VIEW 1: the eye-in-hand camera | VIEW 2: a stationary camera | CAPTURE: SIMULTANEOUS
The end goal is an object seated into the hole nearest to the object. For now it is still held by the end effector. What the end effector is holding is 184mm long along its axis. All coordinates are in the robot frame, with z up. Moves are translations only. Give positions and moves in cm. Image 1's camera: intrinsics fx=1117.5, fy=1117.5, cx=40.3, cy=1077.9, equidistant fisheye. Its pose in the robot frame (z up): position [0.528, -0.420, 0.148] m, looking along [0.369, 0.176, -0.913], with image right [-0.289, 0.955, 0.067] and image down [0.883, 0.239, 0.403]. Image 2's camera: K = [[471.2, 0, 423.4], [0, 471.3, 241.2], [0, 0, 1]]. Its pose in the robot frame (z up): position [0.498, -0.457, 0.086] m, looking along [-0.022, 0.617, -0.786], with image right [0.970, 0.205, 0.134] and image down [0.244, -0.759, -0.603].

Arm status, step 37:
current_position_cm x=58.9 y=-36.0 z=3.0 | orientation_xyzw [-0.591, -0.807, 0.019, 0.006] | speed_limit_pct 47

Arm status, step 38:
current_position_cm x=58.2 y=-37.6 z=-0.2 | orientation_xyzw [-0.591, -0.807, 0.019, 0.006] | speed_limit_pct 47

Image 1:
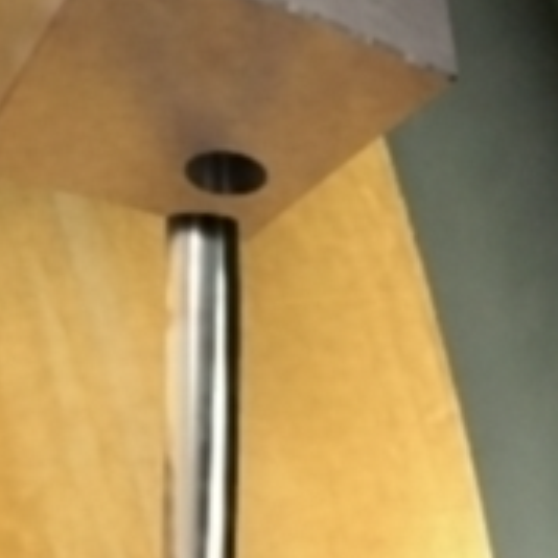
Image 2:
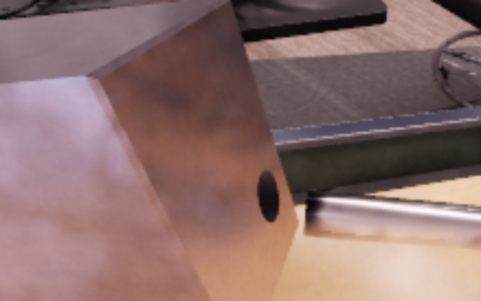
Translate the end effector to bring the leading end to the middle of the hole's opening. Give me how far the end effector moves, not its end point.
x=-0.6 y=0.1 z=0.1
